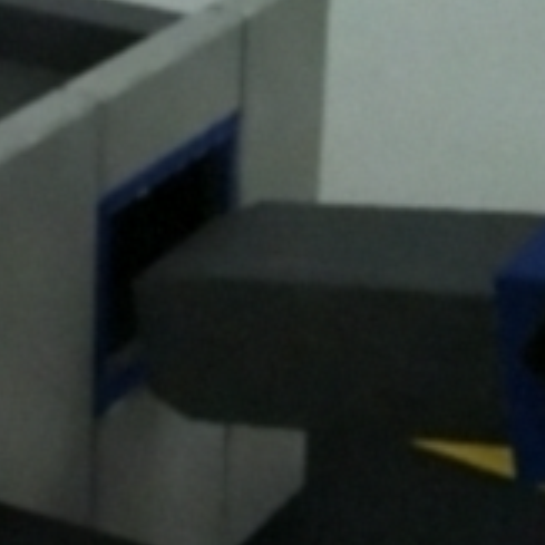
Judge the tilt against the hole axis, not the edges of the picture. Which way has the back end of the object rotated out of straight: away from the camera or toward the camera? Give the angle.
Toward the camera, 4.9°
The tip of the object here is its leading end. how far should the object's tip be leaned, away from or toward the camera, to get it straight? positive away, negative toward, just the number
-4.9°
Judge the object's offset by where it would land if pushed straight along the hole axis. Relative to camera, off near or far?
Near
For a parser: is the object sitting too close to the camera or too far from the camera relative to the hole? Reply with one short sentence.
It is too close to the camera.
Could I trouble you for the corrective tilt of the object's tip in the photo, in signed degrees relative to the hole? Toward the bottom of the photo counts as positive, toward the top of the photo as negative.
-9.3°
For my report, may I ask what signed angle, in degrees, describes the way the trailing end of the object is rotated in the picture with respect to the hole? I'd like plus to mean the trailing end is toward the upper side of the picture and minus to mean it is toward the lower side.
+9.3°
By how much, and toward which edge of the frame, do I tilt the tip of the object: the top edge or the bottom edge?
9.3° toward the top edge
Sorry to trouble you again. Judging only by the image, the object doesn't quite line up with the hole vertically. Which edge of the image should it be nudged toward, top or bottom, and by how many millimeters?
Top, 2.3 mm
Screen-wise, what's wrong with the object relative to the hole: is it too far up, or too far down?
It's too far down on the screen.
